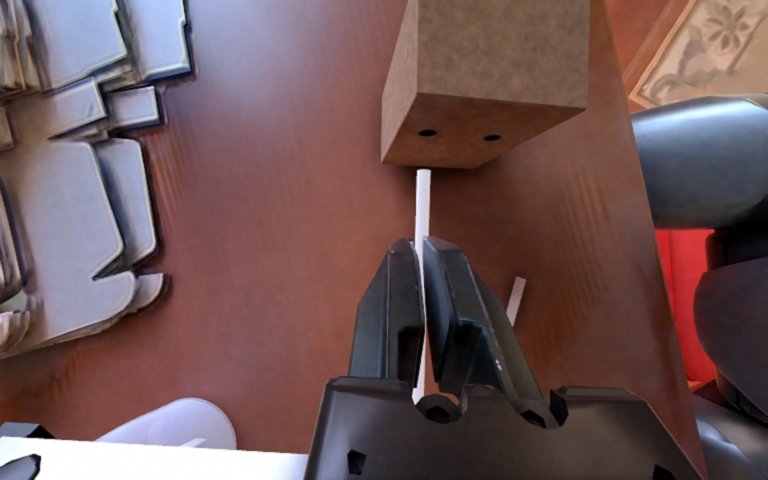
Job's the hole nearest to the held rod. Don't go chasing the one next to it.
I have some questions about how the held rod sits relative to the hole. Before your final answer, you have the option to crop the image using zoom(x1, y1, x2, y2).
zoom(350, 90, 490, 230)
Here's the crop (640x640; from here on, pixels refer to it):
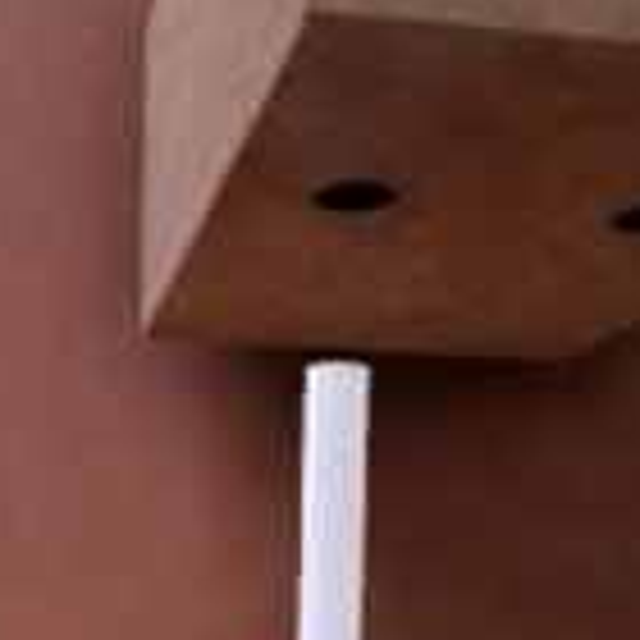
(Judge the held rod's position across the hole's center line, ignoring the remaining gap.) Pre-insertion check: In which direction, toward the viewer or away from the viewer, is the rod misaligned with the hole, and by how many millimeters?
Away from the viewer, 4.7 mm
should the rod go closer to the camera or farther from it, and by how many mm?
closer to the camera, 4.7 mm
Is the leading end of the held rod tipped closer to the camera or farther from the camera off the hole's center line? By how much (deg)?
Closer, 4°
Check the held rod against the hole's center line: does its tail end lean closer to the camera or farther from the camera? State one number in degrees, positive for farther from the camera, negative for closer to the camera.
4
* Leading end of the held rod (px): (337, 368)
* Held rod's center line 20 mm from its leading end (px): (331, 604)
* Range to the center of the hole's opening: 10.9 cm
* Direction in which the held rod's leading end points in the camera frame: [0.01, -1.00, -0.09]
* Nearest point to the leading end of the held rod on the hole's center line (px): (351, 354)
